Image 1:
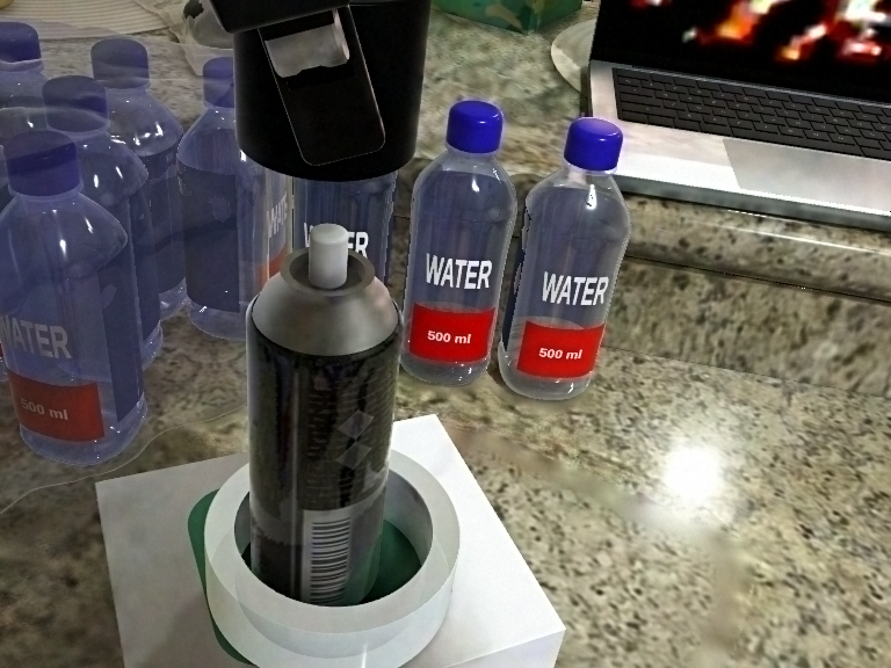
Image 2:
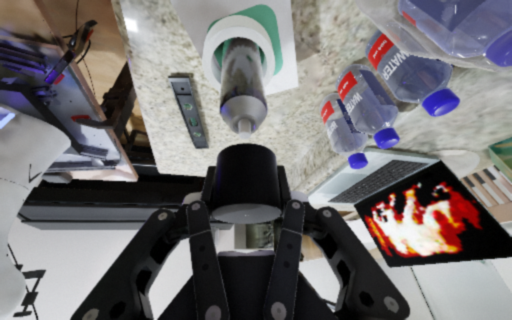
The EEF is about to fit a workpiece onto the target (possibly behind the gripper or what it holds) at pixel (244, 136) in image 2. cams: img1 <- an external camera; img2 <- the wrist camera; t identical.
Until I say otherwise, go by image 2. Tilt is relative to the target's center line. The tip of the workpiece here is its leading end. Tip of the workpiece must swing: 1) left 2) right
1
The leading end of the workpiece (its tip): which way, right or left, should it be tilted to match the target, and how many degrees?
Left, 2°
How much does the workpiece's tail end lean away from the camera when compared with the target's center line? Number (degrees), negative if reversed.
0
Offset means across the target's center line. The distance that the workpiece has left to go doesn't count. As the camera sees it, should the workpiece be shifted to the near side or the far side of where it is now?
the far side
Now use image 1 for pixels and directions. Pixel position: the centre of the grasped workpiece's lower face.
[327, 138]
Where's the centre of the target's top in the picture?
[329, 231]
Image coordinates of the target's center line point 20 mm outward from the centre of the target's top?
[331, 171]
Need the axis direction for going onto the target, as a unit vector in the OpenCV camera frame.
[-0.11, 0.80, 0.58]
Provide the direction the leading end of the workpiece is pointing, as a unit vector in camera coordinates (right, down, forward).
[-0.12, 0.78, 0.61]
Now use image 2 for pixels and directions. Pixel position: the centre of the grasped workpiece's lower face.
[246, 161]
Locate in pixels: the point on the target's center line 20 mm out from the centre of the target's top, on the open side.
[245, 152]
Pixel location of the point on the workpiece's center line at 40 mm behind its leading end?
[247, 205]
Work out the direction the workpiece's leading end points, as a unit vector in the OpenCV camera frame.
[-0.03, -0.84, 0.54]
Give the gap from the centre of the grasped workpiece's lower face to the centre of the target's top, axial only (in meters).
0.030 m
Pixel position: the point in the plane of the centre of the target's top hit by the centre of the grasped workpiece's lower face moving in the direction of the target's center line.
[245, 134]
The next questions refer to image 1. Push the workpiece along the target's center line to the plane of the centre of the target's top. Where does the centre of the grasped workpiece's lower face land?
[323, 229]
